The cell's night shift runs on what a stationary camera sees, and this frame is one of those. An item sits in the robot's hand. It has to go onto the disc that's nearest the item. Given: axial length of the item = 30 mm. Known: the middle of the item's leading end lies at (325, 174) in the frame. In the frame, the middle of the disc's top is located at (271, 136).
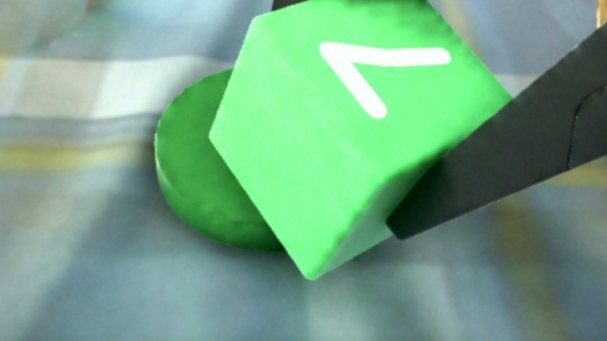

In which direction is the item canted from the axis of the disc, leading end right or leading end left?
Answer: Left
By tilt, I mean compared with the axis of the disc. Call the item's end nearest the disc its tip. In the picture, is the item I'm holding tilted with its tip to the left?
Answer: Yes
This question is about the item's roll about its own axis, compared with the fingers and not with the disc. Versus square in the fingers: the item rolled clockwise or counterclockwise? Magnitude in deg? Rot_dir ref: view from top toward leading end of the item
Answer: 1 degree counterclockwise
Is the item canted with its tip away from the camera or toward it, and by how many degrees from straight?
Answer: Tip away from the camera, 9°
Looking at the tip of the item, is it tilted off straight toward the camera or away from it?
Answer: Away
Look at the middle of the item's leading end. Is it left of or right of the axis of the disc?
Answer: Right
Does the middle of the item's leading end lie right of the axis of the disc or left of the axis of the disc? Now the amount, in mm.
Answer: 10.4 mm right
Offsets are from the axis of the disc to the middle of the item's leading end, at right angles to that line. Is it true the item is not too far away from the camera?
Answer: Yes
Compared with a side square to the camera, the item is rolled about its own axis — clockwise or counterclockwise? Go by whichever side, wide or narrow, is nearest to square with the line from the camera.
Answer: Clockwise
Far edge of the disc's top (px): (281, 64)
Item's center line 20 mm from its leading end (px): (367, 104)
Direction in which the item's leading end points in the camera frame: [-0.32, 0.58, 0.75]
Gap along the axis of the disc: 9.1 mm
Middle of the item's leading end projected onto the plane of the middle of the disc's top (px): (320, 209)
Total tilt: 16 degrees
